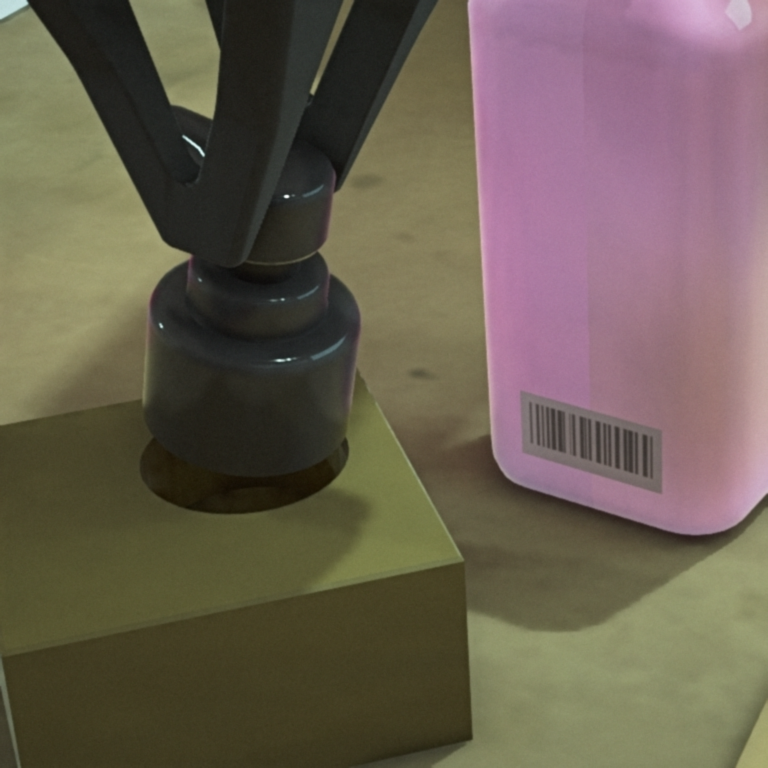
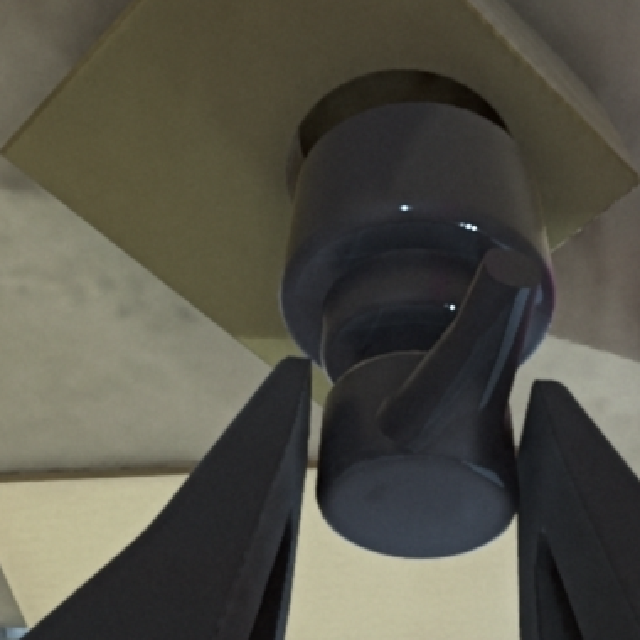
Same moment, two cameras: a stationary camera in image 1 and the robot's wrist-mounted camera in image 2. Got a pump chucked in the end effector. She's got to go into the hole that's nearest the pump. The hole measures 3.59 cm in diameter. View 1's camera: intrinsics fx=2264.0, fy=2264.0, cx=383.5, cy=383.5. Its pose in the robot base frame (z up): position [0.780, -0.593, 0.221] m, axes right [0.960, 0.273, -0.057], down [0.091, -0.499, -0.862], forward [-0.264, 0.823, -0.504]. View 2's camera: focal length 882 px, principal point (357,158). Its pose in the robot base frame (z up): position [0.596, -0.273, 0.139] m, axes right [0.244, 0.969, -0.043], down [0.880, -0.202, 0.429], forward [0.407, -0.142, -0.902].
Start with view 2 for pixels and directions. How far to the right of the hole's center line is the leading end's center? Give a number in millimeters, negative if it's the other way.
2.0

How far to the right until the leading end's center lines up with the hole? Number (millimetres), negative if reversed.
-2.0

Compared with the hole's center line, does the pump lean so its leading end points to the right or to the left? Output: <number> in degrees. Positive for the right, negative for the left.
1

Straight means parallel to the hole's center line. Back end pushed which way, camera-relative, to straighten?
Toward the camera.
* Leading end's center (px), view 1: (246,411)
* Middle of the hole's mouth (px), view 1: (244,456)
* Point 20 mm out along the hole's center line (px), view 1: (233,354)
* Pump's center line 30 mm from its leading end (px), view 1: (260,265)
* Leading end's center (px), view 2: (415,203)
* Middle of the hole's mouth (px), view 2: (402,178)
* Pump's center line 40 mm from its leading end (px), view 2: (416,434)
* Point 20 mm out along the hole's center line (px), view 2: (402,246)
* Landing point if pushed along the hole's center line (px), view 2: (414,178)
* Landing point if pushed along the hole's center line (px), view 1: (250,450)

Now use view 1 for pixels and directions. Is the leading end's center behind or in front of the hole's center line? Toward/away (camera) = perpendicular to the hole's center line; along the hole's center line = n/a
Behind

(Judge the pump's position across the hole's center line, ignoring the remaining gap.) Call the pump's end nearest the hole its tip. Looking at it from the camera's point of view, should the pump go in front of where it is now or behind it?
front
